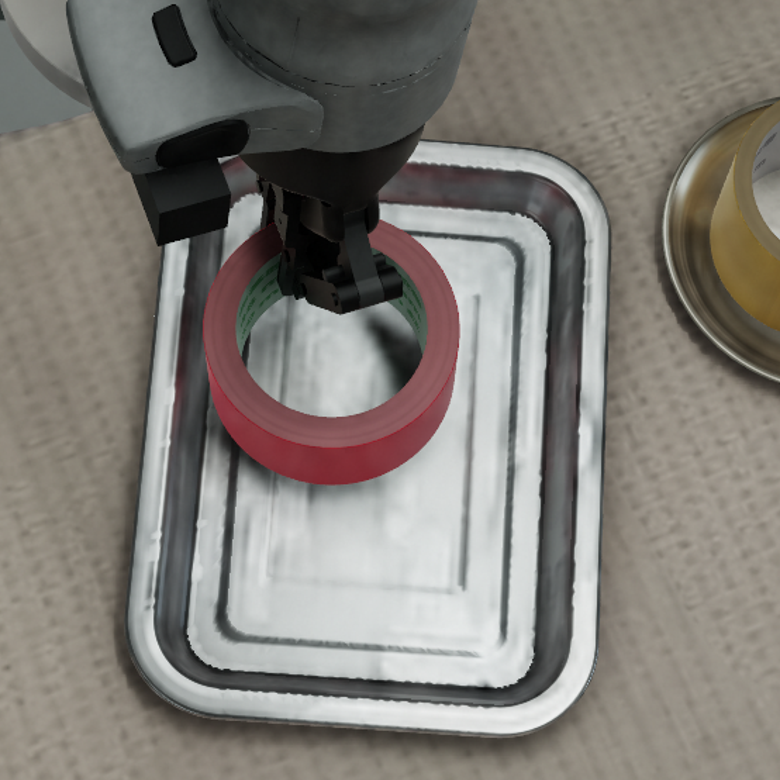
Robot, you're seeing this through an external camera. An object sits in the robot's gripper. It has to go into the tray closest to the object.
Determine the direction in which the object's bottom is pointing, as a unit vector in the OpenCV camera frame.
[-0.05, 0.32, 0.95]
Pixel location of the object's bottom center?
(332, 369)
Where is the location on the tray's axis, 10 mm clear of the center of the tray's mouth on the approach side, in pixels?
(378, 409)
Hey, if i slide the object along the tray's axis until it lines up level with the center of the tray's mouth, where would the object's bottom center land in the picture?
(332, 371)
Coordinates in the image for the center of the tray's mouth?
(377, 418)
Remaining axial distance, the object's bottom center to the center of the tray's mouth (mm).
3 mm
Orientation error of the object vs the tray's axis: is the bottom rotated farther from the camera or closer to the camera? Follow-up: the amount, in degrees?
1° farther
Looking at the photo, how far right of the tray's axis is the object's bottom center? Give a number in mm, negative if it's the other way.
-20
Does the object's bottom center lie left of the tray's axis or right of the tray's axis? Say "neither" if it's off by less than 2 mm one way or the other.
left
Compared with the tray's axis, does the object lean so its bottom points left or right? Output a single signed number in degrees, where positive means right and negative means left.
2
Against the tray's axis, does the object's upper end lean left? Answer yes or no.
yes
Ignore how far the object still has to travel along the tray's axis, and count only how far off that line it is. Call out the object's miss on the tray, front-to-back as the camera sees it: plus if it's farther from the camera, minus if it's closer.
+19 mm
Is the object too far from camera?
Yes
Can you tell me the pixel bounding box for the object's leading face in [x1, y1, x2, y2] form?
[208, 256, 454, 485]
